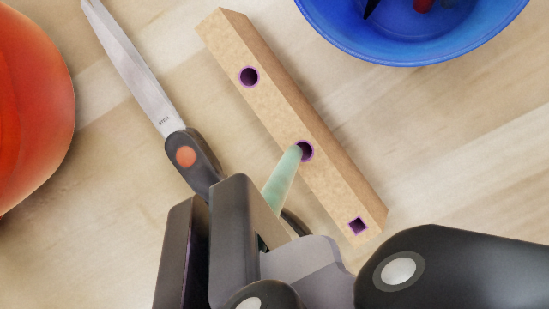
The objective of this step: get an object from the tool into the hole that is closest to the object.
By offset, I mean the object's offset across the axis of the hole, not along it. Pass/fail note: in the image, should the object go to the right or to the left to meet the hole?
To the right
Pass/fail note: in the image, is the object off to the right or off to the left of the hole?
Off to the left
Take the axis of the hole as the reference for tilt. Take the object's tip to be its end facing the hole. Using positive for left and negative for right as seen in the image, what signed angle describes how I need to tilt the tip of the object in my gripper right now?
-8°
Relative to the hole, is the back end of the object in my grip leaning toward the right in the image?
Yes
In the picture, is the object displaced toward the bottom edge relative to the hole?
Yes
